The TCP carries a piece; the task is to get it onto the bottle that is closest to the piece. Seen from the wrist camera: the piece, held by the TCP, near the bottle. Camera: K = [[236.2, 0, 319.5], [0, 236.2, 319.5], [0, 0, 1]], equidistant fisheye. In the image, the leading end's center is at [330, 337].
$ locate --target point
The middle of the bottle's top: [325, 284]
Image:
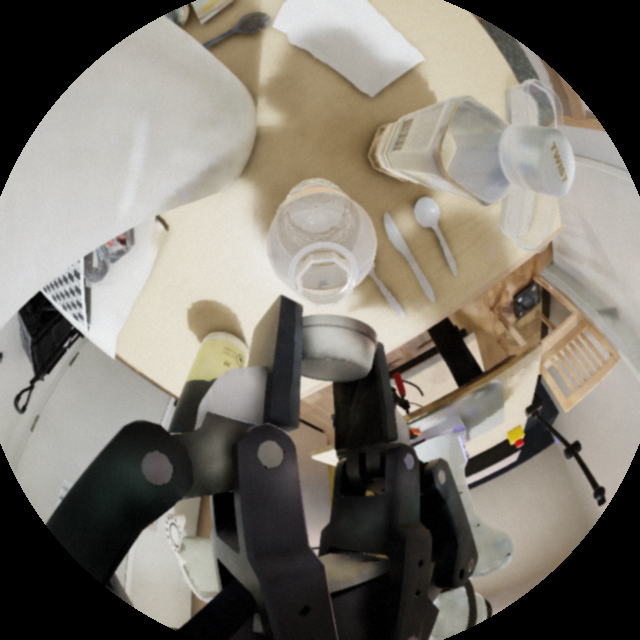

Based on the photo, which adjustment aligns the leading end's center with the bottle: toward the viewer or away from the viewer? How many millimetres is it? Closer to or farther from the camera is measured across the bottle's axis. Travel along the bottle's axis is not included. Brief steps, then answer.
Leading end at [330, 337], bottle at [325, 284]
Gap along the axis ≈ 28.6 mm
Pushed straight on, it lands at [325, 292]
Its miss has a component of 7.7 px away from the viewer
Scale that way ≈ 2.08 px/mm
Offset = 7.7 / 2.08 = 3.7 mm
Answer: toward, 3.7 mm
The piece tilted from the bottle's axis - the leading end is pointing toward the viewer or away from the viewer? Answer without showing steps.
toward
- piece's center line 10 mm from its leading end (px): [327, 366]
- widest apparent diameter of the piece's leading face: 92 px
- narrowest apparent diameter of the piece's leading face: 40 px
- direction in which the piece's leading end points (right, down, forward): [0.11, -0.86, 0.49]
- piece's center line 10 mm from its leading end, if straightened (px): [333, 360]
